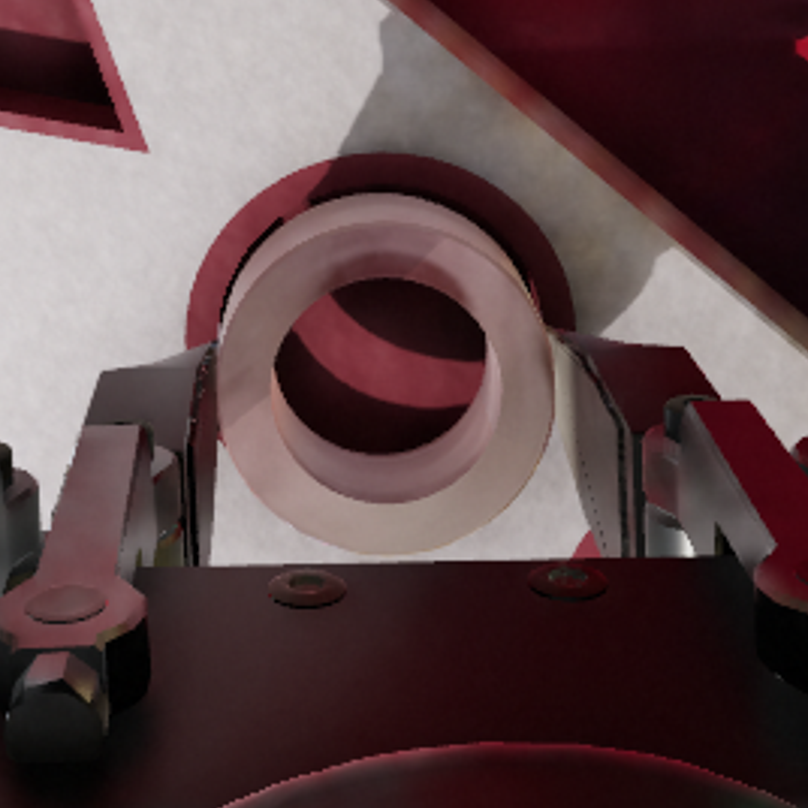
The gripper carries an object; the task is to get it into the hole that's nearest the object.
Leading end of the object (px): (379, 349)
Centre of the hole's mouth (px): (380, 338)
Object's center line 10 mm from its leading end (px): (383, 374)
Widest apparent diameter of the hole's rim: 325 px
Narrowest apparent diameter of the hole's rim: 302 px
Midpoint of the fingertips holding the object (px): (380, 353)
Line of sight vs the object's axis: 17.6 degrees
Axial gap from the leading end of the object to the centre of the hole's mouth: 4.3 mm
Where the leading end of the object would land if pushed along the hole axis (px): (377, 335)
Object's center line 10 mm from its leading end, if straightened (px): (384, 383)
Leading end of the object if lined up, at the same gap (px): (382, 352)
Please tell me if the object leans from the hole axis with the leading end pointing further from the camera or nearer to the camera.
Further
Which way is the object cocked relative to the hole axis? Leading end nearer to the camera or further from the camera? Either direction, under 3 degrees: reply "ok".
Further
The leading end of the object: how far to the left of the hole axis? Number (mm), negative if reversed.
+0.3
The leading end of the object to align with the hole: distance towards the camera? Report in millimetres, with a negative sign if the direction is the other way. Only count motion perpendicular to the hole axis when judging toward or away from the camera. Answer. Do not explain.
-0.5
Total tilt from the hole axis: 7.4 degrees
